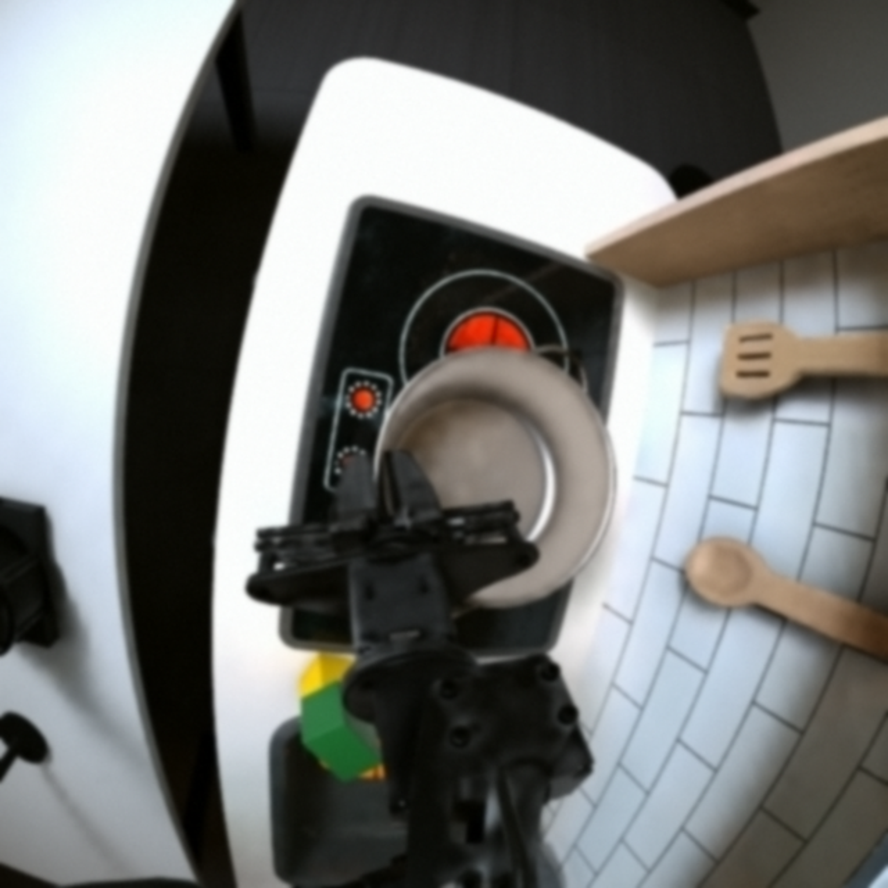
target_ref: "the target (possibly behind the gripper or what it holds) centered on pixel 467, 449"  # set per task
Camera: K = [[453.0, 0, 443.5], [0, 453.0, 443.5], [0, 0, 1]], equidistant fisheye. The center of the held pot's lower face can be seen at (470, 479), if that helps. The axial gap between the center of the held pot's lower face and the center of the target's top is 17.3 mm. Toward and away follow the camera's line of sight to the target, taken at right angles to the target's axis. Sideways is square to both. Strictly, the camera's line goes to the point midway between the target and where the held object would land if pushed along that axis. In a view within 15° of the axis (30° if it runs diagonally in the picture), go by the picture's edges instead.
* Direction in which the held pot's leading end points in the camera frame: [-0.28, 0.12, 0.95]
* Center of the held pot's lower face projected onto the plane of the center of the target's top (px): (461, 475)
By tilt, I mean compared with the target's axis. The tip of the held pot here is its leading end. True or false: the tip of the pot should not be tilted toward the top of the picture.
False
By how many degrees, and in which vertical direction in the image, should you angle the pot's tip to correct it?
11.5° up
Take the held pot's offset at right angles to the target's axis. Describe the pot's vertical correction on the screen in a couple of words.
Move it up
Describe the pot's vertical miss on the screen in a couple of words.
Too far down
